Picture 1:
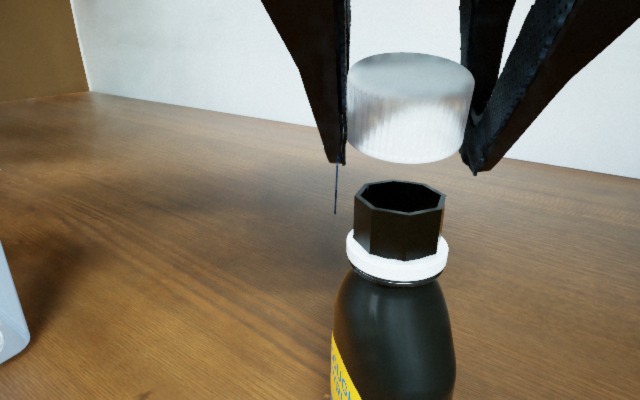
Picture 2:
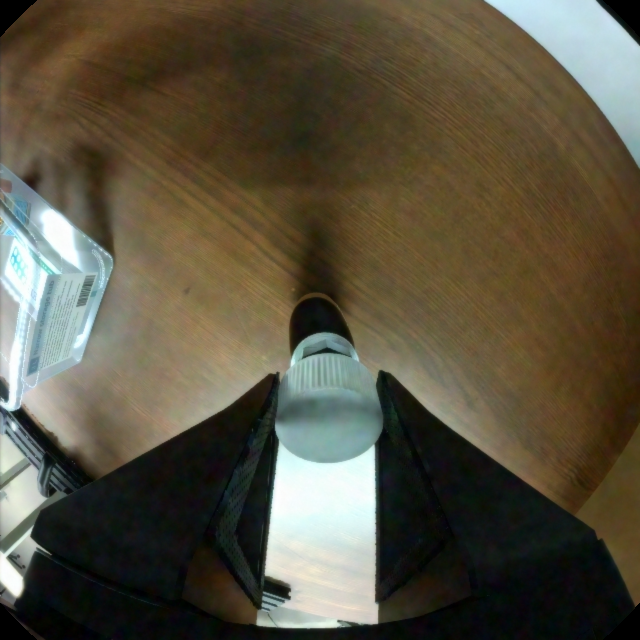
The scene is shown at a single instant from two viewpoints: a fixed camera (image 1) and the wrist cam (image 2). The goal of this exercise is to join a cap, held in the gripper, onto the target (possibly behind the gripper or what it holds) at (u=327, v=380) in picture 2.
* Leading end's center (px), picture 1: [401, 132]
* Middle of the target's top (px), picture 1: [400, 195]
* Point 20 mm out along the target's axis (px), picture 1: [406, 123]
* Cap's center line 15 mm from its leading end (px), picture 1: [409, 76]
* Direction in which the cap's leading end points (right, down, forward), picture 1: [0.00, 0.79, 0.62]
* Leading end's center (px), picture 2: [327, 394]
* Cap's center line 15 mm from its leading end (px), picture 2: [329, 428]
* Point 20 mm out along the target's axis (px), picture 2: [330, 403]
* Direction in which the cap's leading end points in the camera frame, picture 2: [-0.02, -0.40, 0.92]
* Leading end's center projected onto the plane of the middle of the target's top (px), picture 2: [325, 376]
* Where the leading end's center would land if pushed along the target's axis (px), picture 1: [397, 193]
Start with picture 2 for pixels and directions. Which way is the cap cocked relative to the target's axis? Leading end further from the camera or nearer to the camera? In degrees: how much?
Nearer, 14 deg
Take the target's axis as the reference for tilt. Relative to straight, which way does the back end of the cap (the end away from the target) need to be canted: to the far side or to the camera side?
Camera side
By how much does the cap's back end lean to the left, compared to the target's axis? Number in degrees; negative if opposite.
2
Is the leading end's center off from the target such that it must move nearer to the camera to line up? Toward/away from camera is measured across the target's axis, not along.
No
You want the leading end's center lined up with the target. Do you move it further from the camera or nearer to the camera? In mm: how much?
Further, 2 mm
